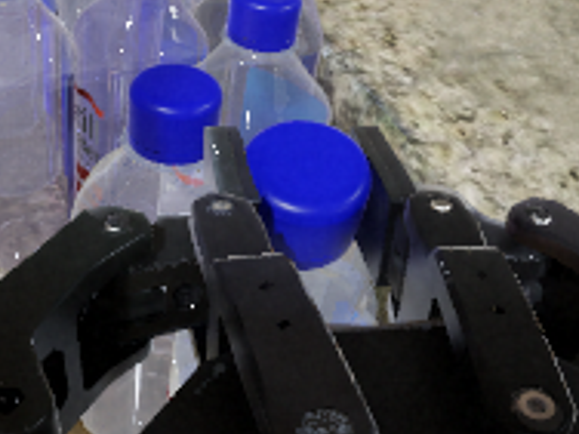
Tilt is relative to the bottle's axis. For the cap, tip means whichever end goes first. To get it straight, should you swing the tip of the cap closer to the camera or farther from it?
closer

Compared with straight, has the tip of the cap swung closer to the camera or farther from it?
farther

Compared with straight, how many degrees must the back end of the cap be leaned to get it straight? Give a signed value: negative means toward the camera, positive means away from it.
+11.2°

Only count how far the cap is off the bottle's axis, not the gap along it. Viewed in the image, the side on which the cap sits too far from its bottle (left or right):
Left

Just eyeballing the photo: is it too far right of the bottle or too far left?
It's too far left.

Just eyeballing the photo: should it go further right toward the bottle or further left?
It should go further right.
